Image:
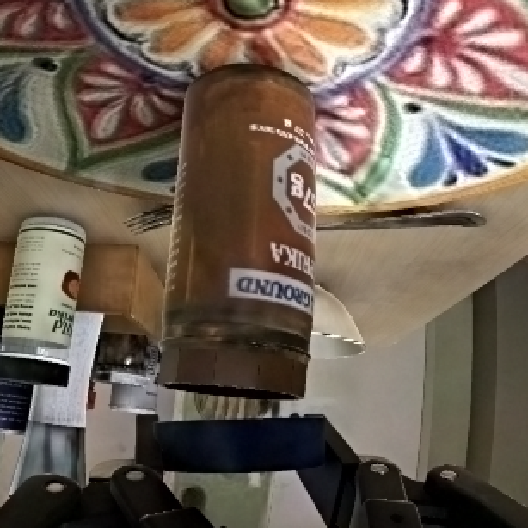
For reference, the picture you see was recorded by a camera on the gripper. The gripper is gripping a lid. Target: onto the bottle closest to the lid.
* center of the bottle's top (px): [230, 393]
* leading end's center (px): [239, 420]
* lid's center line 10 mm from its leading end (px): [239, 454]
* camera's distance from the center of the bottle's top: 16.1 cm
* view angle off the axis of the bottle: 87°
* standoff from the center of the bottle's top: 8 mm
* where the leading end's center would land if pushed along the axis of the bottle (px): [242, 393]

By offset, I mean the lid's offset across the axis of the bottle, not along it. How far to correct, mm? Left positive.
3 mm

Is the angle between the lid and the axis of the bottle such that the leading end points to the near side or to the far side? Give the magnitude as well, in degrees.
far side, 1°

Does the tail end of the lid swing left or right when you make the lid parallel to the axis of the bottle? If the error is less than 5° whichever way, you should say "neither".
left

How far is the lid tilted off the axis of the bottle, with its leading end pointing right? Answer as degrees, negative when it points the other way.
-7
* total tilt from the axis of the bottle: 7°
